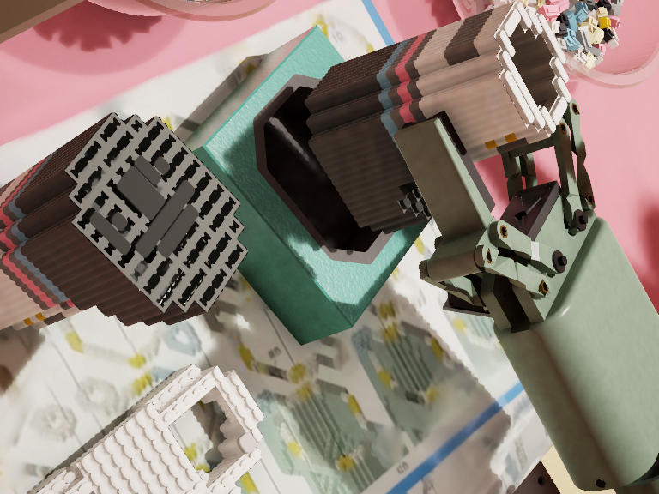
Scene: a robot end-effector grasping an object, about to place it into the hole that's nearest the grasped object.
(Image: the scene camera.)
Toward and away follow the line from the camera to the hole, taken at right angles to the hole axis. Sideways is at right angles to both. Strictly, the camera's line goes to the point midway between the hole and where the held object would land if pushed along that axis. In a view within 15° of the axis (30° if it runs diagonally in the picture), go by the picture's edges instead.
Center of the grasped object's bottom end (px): [359, 150]
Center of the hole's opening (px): [332, 169]
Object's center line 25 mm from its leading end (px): [401, 136]
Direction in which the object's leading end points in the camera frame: [-0.78, 0.23, 0.58]
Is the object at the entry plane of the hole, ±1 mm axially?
No
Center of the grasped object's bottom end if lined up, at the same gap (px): [358, 156]
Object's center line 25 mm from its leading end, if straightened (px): [394, 133]
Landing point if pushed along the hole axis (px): [333, 162]
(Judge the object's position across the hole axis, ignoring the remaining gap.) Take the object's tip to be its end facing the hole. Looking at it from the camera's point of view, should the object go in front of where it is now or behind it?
front
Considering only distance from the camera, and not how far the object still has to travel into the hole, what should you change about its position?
Move it closer to the camera
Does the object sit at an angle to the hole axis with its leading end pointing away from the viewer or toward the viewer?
Toward
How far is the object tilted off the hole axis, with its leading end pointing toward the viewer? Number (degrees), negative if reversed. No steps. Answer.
+11
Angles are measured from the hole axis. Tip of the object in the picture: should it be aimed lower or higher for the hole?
lower
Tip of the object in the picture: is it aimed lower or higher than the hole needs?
higher
